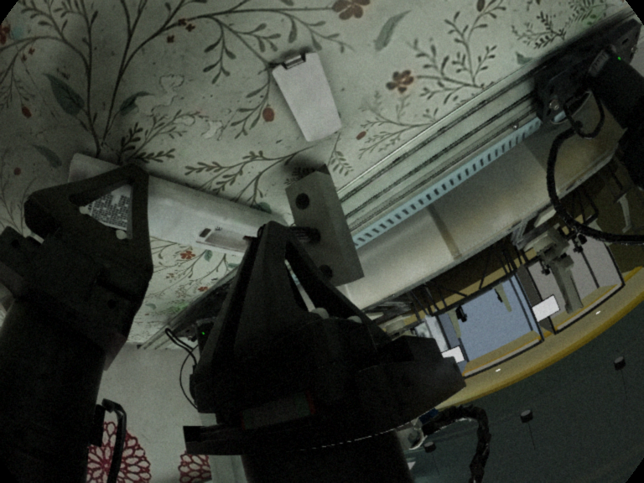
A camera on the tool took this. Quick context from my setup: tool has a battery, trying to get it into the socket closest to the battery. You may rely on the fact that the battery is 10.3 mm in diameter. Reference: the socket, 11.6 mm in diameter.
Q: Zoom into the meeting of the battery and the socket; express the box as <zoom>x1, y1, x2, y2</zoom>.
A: <zoom>260, 180, 360, 280</zoom>
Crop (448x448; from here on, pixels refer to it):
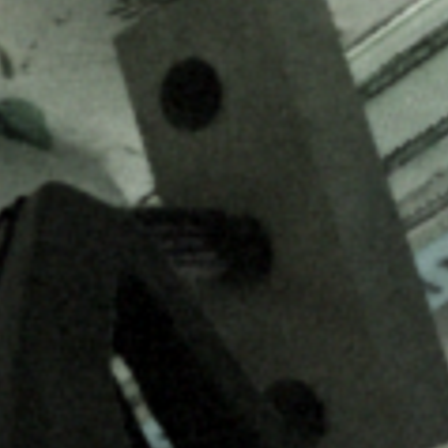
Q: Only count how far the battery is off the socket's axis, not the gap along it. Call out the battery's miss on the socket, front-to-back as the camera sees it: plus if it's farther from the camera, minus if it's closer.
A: +3 mm
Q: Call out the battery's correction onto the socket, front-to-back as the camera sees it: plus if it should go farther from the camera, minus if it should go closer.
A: -3 mm
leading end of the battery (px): [210, 241]
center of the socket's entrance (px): [239, 253]
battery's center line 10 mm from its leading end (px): [172, 242]
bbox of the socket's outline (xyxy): [207, 214, 272, 292]
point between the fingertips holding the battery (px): [51, 263]
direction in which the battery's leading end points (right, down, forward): [0.47, -0.04, 0.88]
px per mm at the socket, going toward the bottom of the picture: 6.8
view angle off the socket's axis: 33°
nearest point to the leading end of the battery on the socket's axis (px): [229, 253]
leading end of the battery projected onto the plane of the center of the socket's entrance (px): [220, 240]
